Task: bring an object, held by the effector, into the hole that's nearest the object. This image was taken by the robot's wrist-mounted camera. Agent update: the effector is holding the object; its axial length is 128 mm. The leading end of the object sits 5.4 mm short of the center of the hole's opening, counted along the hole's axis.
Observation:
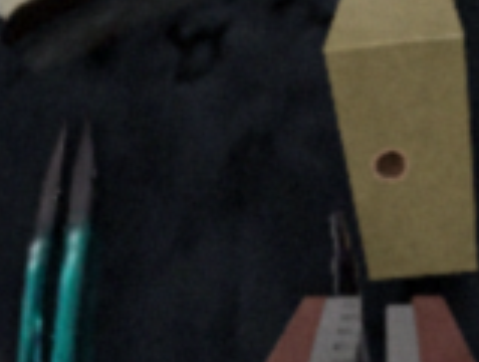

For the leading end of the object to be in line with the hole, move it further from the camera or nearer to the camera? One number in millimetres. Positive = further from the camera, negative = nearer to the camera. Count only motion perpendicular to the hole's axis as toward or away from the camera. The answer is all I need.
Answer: -7.3
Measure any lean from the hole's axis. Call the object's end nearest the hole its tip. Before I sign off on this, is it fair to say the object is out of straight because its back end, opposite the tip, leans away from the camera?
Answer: Yes
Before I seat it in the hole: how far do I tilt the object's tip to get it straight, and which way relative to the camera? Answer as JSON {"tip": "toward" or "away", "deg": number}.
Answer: {"tip": "away", "deg": 10}
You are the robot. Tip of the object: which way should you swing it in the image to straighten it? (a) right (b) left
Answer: a
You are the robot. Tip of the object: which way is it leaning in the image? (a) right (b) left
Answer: b
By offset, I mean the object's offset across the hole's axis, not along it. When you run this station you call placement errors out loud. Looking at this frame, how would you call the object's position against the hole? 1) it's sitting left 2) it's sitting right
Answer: 1
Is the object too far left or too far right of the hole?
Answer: left
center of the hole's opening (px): [390, 165]
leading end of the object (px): [337, 215]
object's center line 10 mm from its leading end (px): [344, 261]
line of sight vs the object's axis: 45°
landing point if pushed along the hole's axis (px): [339, 197]
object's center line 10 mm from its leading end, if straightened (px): [332, 253]
